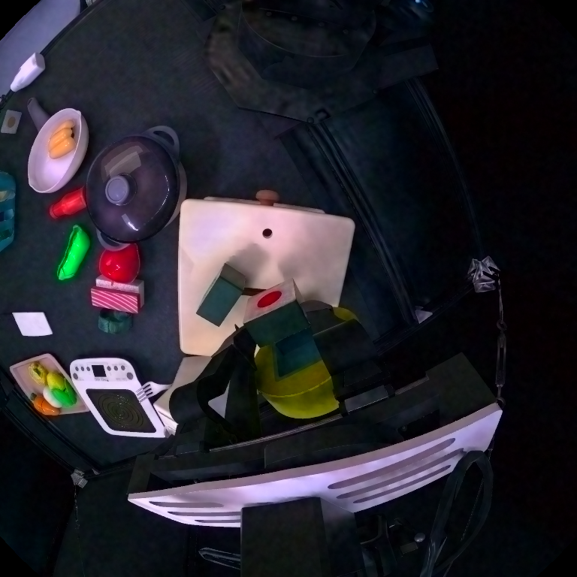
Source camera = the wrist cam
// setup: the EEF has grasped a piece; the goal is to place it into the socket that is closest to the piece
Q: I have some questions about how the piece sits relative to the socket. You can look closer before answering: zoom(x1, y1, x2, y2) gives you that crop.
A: zoom(250, 250, 390, 390)
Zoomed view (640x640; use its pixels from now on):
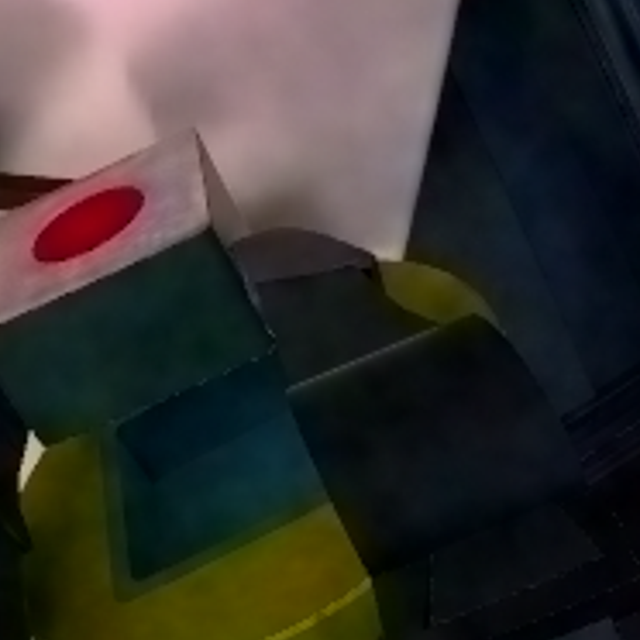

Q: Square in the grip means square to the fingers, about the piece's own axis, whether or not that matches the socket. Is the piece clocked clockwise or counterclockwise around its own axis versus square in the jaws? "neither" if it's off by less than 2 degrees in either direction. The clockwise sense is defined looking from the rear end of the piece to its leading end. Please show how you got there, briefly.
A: Across its leading end, its midline runs from (47, 382) to (263, 287)
Square in the fingers, that would run from (47, 381) to (263, 287)
So it's rolled about 0°
So: neither

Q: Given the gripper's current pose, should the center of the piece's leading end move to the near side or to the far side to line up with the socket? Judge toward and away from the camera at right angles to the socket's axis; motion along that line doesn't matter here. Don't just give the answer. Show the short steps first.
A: Leading end at (153, 336), socket at (237, 439)
Gap along the axis ≈ 13.6 mm
Pushed straight in, it lands at (196, 399)
Its miss has a component of 56.7 px to the far side
Scale that way ≈ 3.55 px/mm
Offset = 56.7 / 3.55 = 16.0 mm
So: Near side

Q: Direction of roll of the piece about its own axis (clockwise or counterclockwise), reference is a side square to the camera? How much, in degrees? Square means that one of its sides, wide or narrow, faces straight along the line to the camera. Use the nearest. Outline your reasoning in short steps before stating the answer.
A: Across its leading end, its midline runs from (47, 382) to (263, 287)
Square to the camera, that would run from (49, 397) to (257, 274)
So it's rolled about 14° clockwise
So: 14 degrees clockwise

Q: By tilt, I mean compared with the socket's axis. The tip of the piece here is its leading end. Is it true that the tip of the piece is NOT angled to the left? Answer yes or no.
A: no

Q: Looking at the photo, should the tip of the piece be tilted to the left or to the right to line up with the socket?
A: To the right.
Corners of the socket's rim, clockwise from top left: (114, 426), (327, 312), (391, 453), (131, 585)
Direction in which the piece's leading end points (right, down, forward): [0.44, 0.82, 0.38]
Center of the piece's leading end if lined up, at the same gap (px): (192, 373)
